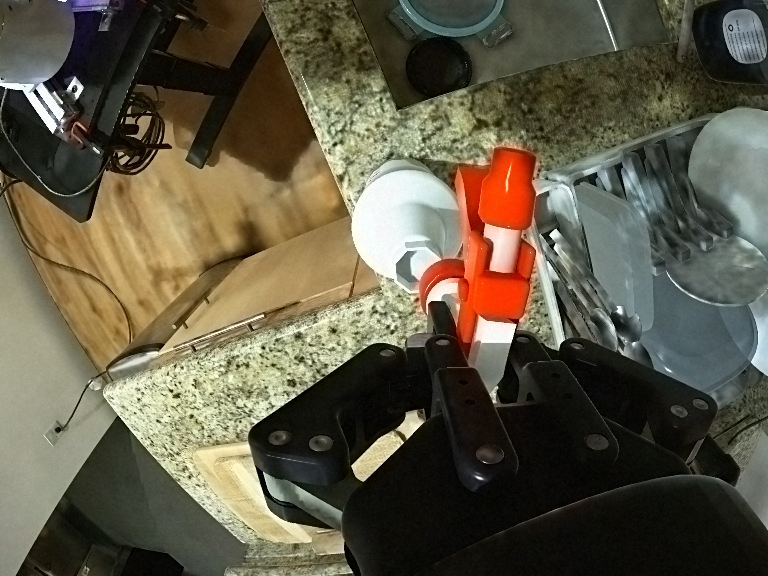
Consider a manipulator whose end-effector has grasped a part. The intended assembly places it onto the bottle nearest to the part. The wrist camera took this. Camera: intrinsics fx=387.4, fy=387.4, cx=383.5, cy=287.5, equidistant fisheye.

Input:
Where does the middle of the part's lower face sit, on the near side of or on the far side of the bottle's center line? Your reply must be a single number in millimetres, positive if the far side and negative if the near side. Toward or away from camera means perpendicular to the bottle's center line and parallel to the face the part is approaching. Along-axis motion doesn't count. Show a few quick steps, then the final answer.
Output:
Leading end at [449, 287], bottle at [417, 270]
Gap along the axis ≈ 5.1 mm
Pushed straight on, it lands at [448, 283]
Its miss has a component of 21.2 px to the far side
Scale that way ≈ 1.72 px/mm
Offset = 21.2 / 1.72 = 12.3 mm
Final answer: 12.3

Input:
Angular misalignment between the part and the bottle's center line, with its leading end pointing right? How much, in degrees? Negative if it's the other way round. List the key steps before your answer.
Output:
Leading end at [449, 287]
50 mm back along its center line: [465, 338]
If it were straight, that would be at [466, 336]
The difference has a component of 1.3 px left
At about 2.4 px/mm, that's 1.3 / 2.4 = 0.5 mm
Its back end leans asin(0.5 / 50) = 1° that way, so its leading end points right
Final answer: 1
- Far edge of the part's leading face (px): [456, 313]
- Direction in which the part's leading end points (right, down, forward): [0.01, -0.42, 0.91]
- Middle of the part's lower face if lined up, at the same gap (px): [418, 274]
